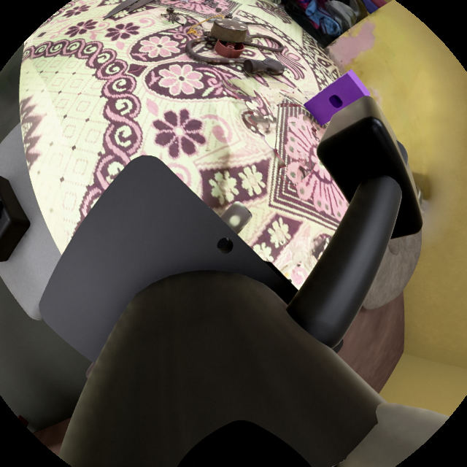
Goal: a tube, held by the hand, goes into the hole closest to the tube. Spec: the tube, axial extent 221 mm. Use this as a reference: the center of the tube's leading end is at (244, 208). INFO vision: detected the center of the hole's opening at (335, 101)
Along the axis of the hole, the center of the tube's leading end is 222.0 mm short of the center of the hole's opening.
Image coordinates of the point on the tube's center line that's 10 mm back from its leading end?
(236, 217)
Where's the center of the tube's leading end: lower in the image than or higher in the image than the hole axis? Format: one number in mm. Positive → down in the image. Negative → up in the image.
12
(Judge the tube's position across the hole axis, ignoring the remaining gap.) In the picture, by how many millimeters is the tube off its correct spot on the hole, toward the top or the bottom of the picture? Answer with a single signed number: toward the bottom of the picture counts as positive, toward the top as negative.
+12 mm
